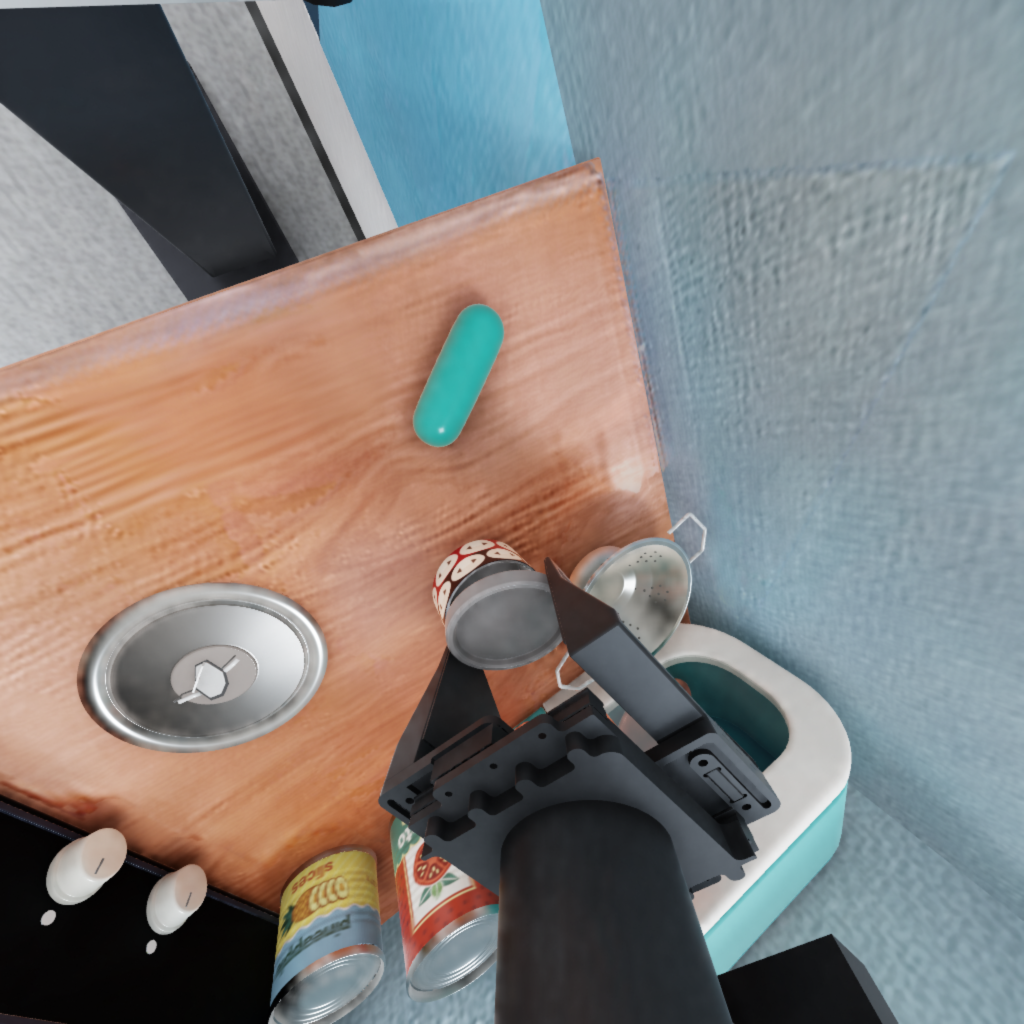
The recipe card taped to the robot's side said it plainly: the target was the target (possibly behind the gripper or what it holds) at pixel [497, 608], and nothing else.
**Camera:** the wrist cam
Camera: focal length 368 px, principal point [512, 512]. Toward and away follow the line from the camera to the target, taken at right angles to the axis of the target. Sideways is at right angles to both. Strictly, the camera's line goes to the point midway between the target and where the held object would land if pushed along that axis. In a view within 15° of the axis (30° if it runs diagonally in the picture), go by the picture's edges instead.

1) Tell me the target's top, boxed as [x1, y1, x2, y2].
[444, 558, 544, 654]
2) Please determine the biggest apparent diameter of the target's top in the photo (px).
109
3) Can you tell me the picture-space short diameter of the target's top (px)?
84
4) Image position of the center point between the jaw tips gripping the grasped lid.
[507, 599]
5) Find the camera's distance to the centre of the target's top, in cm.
22.3 cm
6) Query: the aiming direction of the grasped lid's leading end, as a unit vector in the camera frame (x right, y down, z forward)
[-0.21, -0.54, 0.81]
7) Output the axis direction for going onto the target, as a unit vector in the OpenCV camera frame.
[-0.41, -0.31, 0.86]
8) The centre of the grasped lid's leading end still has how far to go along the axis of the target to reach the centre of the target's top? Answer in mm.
19.3 mm
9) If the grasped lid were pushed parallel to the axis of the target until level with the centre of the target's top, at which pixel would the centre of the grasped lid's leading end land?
[494, 598]
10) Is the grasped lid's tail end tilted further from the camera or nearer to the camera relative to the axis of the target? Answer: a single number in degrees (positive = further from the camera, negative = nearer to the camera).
7
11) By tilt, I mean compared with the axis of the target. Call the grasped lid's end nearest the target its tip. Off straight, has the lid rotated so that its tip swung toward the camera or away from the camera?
Toward the camera
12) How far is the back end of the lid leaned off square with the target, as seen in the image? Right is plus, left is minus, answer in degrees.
-16°
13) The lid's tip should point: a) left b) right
a
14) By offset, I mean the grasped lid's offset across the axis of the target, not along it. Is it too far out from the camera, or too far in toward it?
Too far in toward the camera, 7.1 mm.
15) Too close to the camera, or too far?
Too close.
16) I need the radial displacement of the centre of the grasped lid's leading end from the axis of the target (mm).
7.5
